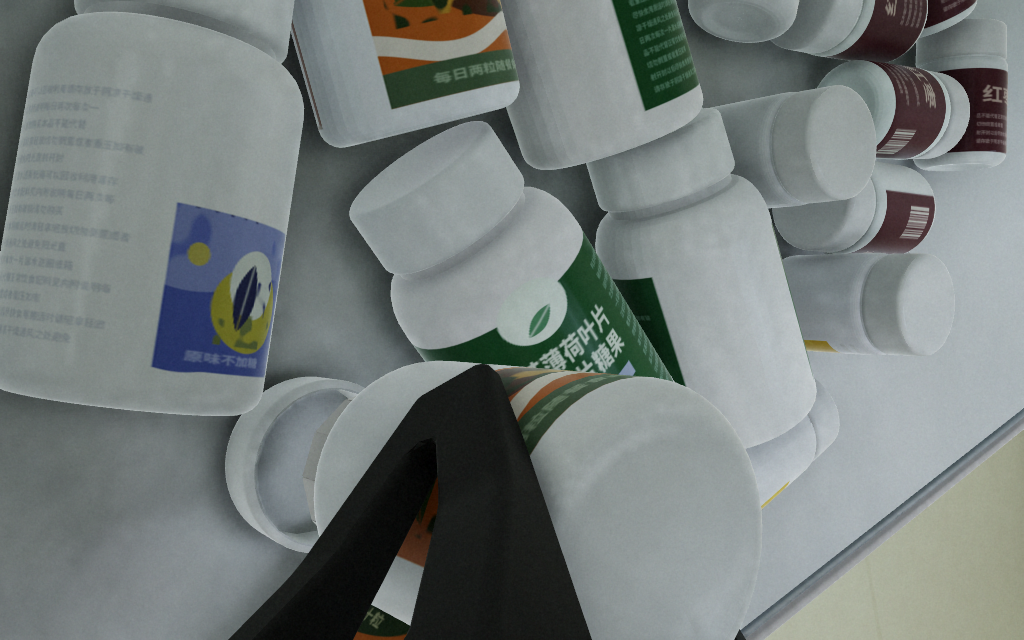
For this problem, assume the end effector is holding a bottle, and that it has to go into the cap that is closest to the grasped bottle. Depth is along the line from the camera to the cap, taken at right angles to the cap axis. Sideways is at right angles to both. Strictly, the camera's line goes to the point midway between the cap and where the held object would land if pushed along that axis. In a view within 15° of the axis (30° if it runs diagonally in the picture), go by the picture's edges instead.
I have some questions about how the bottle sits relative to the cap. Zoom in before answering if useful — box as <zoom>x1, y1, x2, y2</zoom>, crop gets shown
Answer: <zoom>80, 30, 690, 640</zoom>
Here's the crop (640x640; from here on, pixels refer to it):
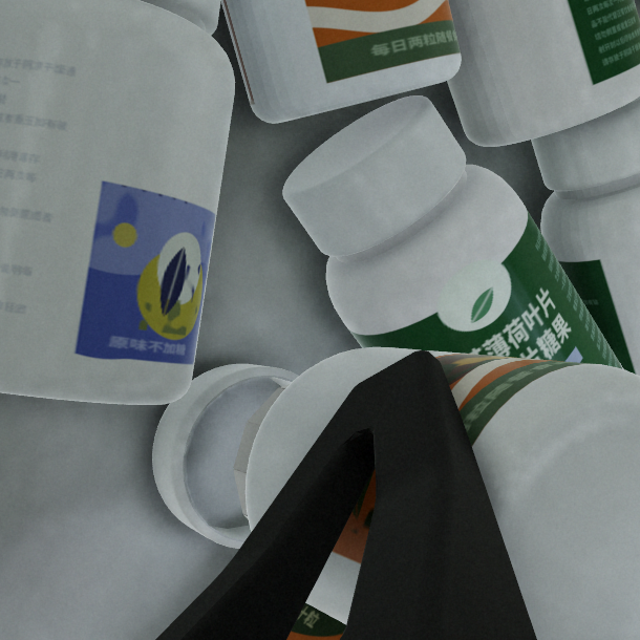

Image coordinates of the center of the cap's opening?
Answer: (263, 458)

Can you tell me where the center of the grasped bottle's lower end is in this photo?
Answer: (315, 463)

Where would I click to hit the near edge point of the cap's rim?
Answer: (189, 434)

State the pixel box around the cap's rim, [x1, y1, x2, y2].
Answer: [184, 376, 334, 540]

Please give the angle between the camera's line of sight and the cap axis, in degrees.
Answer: 28

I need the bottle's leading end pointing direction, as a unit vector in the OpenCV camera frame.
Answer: [-0.58, -0.01, 0.81]

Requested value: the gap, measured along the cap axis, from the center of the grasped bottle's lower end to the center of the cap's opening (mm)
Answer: 26.8

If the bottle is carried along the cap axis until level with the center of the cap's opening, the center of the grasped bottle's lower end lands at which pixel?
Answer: (255, 444)

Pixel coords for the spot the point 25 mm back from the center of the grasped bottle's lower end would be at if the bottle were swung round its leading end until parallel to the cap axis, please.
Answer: (385, 485)

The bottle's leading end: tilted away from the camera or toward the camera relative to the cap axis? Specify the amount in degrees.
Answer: 1° away

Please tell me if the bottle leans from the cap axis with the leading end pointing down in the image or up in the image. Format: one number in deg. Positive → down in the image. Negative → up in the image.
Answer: 1
